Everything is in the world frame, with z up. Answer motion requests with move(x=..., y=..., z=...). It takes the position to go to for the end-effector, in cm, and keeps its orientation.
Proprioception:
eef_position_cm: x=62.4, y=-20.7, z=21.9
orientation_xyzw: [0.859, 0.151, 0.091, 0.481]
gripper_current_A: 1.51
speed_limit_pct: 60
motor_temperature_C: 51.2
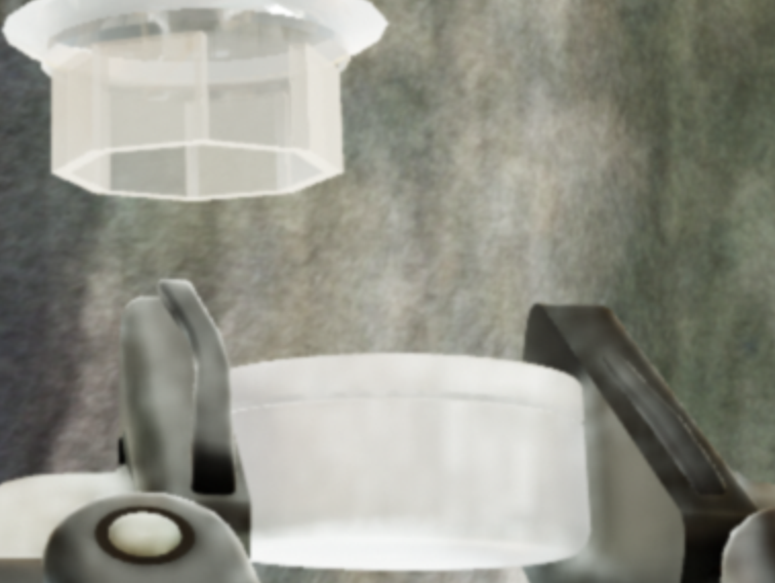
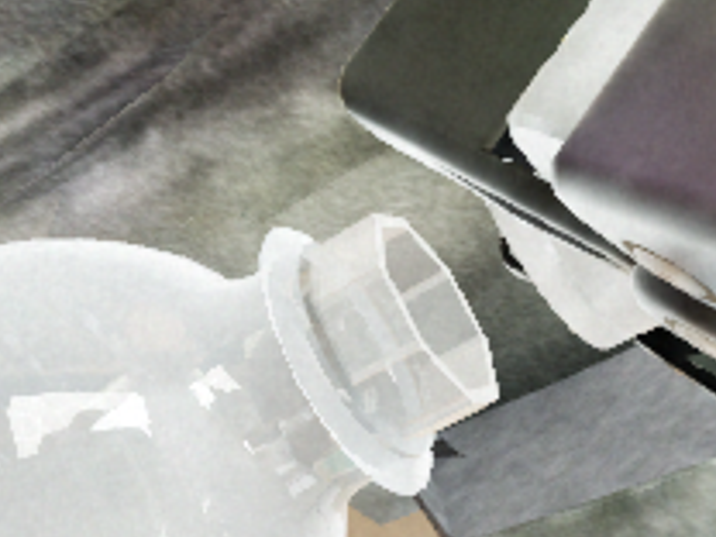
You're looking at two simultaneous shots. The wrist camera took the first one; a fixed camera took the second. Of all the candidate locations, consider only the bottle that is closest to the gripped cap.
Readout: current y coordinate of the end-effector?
-20.7 cm
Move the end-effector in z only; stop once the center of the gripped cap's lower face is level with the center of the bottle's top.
move(x=62.4, y=-20.7, z=20.2)
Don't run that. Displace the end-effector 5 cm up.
move(x=62.4, y=-20.7, z=26.9)
